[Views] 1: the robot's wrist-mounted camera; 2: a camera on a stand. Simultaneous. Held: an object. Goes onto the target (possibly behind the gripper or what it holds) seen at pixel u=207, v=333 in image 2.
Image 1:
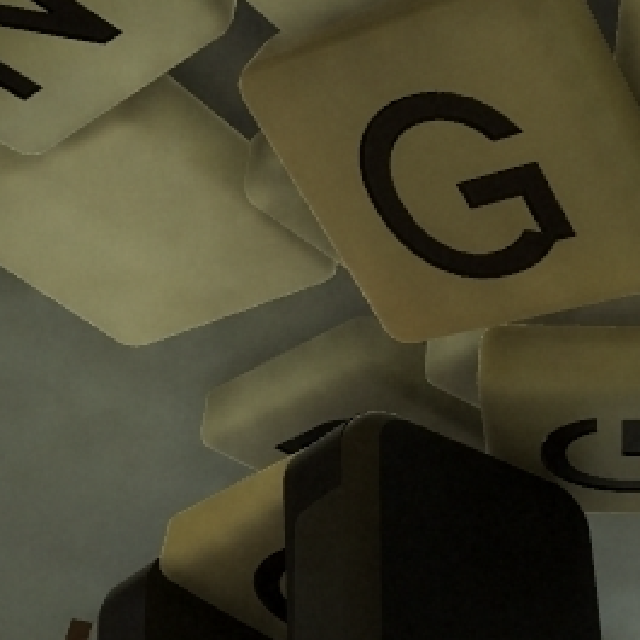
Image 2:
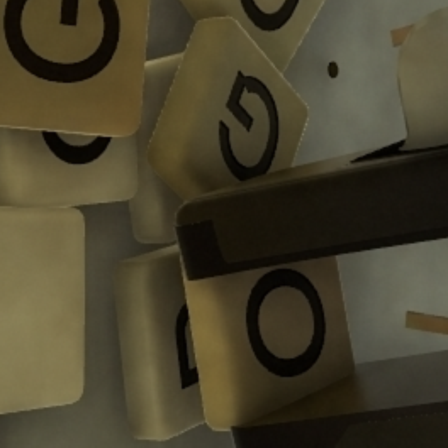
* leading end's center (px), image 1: [349, 538]
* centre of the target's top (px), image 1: [368, 455]
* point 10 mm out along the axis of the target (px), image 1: [354, 581]
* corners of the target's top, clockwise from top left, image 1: [188, 444], [360, 363], [548, 466], [375, 533]
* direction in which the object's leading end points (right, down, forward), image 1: [0.06, -0.69, 0.72]
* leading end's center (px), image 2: [255, 324]
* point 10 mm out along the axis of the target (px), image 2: [285, 336]
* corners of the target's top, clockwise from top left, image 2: [143, 262], [248, 230], [265, 397], [162, 445]
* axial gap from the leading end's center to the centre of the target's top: 8.1 mm
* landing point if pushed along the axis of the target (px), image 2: [192, 322]
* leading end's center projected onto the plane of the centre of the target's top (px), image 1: [361, 437]
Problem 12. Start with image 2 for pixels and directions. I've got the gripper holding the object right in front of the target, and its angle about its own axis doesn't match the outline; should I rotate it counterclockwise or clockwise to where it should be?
Rotate it 4.3° counterclockwise.
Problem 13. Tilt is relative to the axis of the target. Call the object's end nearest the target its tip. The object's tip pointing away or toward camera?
away
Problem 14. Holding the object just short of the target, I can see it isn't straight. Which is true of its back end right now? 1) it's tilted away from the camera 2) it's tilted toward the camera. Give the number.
2
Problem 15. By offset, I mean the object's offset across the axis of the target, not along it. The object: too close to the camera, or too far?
Too close
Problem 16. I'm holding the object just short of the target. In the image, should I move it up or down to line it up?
down
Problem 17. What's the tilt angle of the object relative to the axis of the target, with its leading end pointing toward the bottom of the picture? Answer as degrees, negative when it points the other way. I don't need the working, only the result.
6.0
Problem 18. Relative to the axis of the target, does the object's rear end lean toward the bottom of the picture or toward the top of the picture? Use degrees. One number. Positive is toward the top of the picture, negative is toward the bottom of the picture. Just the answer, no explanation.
6.0
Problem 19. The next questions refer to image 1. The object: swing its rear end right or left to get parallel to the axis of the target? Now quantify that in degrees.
right, 1.4°
